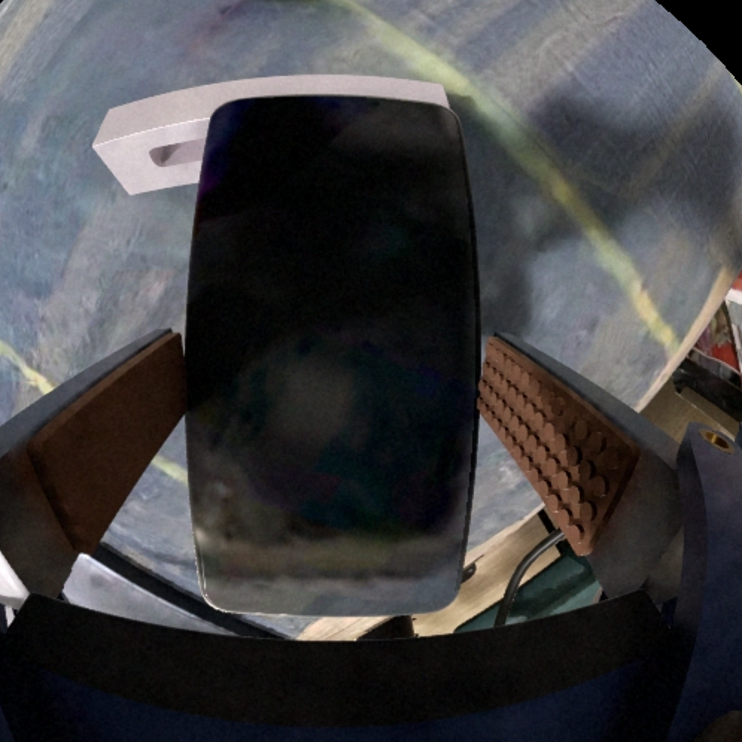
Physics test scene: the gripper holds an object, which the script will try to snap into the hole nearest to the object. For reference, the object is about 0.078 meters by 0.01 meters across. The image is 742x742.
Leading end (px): [336, 100]
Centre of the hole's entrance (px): [250, 143]
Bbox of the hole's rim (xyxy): [149, 128, 360, 166]
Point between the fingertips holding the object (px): [332, 353]
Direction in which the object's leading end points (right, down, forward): [0.01, -1.00, -0.10]
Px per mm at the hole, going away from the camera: 1.8
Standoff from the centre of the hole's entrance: 3.1 mm
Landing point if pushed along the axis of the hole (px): [336, 95]
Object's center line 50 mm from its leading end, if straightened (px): [338, 218]
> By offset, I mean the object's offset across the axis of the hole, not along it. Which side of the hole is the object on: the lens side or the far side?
the lens side
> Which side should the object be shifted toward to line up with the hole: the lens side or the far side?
the far side
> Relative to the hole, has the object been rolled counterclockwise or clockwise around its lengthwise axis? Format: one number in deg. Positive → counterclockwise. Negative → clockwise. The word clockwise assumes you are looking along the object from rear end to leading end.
0
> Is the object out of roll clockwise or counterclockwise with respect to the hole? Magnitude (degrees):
0°
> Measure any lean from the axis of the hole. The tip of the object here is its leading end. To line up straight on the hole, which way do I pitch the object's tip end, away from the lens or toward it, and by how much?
Away from the lens, 9°
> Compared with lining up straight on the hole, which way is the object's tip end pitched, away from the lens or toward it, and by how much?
Toward the lens, 9°
